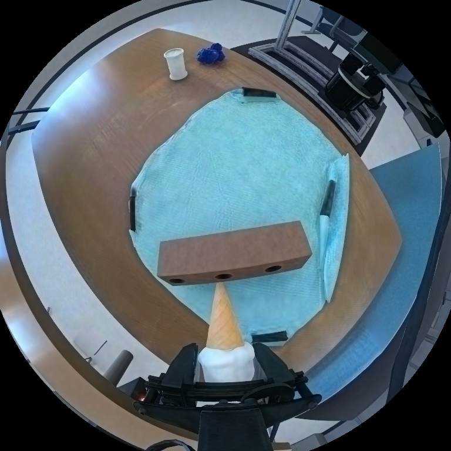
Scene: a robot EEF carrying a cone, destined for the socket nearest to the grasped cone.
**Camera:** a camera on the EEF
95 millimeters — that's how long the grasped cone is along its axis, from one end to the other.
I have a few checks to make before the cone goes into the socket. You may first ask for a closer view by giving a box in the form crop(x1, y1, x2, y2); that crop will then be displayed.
crop(160, 250, 260, 350)
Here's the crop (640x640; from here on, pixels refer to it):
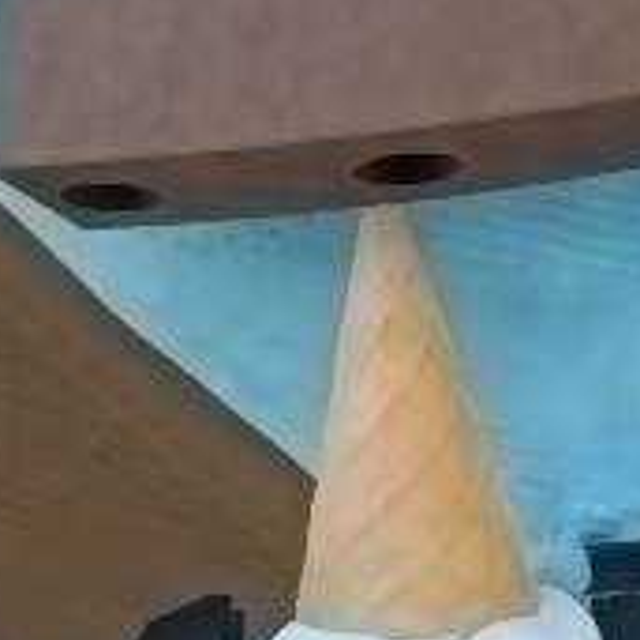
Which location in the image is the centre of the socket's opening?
(408, 169)
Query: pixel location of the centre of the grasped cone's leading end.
(382, 205)
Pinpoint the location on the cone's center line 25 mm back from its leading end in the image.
(398, 397)
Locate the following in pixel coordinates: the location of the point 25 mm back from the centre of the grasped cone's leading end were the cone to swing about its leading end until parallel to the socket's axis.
(398, 396)
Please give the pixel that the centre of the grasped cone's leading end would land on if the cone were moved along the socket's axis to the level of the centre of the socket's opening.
(379, 175)
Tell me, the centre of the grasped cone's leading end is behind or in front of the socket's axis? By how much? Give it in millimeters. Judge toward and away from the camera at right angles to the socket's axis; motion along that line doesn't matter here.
1.7 mm behind
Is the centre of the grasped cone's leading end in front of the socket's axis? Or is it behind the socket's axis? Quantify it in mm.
1.7 mm behind
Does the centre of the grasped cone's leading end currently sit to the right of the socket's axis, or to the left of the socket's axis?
Left
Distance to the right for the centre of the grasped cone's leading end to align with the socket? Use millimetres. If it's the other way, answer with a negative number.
+3.8
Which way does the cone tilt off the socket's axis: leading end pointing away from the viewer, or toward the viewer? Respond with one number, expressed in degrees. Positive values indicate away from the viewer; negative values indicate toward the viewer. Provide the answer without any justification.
-2
